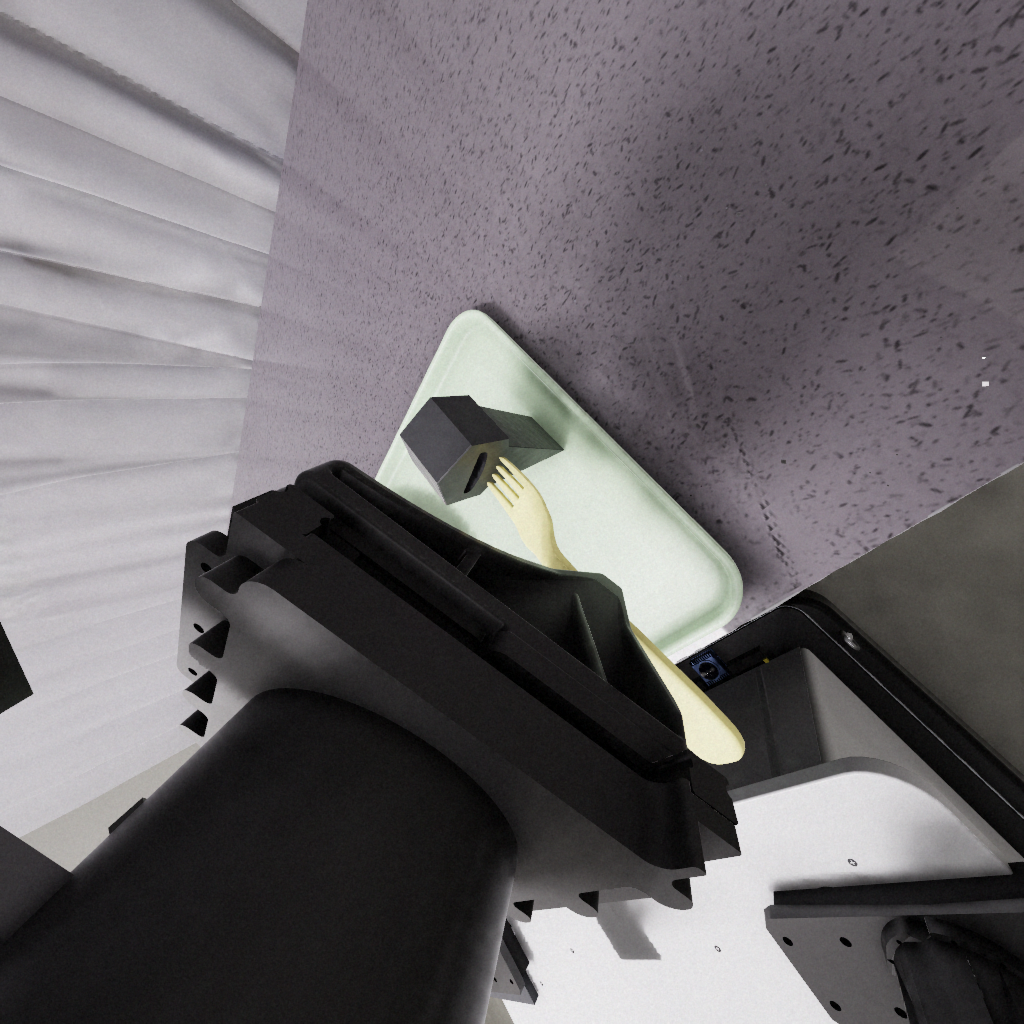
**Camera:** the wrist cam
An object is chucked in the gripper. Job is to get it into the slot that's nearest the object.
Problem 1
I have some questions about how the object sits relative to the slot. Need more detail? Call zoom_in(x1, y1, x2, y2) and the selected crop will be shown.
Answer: zoom_in(410, 400, 620, 610)
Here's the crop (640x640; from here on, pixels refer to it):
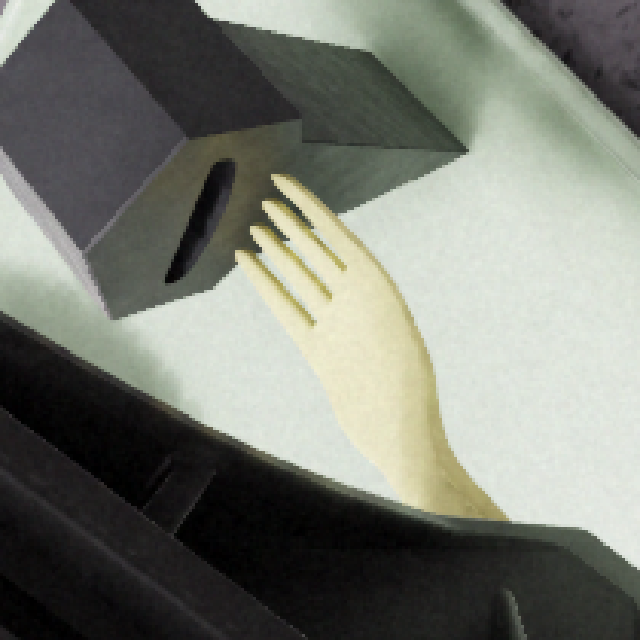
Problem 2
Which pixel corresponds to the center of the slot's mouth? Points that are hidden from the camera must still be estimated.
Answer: (203, 223)
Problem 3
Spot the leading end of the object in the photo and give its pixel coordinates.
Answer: (259, 213)
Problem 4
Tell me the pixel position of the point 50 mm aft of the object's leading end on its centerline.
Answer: (450, 429)
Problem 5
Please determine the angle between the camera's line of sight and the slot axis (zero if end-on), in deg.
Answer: 62°
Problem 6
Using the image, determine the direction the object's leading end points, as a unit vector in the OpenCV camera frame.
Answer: [-0.62, -0.72, 0.33]
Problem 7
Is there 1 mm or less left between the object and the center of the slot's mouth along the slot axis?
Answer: yes
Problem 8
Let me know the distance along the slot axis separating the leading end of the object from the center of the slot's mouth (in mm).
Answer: 0.7 mm
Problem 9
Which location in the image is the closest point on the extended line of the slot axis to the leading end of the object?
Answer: (206, 226)
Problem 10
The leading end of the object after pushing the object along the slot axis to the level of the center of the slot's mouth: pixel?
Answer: (257, 210)
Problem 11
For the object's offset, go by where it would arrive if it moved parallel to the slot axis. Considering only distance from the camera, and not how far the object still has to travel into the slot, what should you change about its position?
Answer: Move it closer to the camera
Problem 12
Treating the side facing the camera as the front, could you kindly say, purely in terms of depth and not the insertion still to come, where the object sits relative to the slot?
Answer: Behind it
